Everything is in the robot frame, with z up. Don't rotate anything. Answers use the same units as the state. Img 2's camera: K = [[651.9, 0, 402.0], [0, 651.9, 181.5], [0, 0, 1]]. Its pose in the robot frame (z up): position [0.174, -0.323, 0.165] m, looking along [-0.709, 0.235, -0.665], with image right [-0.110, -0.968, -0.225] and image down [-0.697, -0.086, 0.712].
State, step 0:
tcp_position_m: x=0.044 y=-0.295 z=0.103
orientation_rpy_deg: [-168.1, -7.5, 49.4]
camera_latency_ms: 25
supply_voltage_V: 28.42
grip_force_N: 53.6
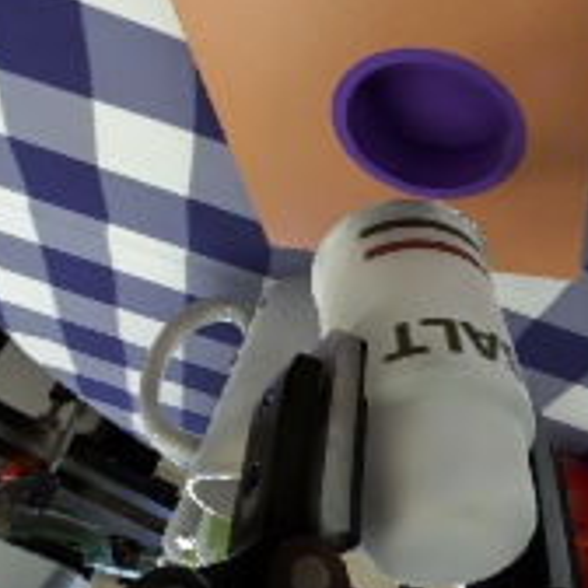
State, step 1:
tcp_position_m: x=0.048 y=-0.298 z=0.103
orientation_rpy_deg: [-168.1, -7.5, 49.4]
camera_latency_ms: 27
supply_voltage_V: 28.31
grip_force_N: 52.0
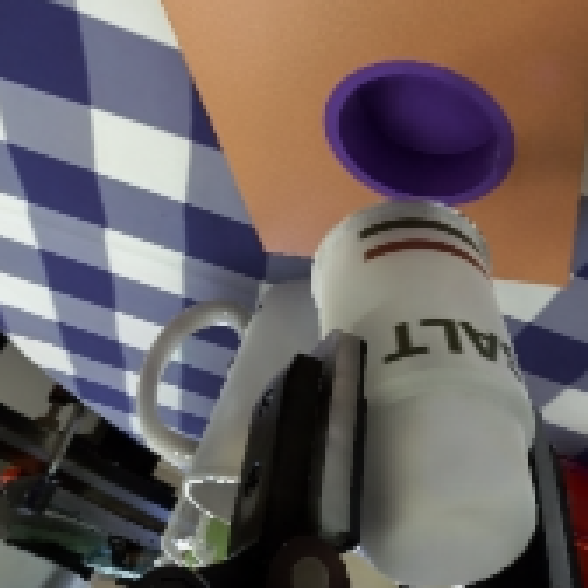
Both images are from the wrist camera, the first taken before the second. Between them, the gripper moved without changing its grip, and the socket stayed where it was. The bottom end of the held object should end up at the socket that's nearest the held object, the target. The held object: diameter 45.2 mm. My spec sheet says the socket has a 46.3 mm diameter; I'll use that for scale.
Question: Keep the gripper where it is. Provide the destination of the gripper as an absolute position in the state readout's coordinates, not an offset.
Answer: x=0.048 y=-0.298 z=0.103
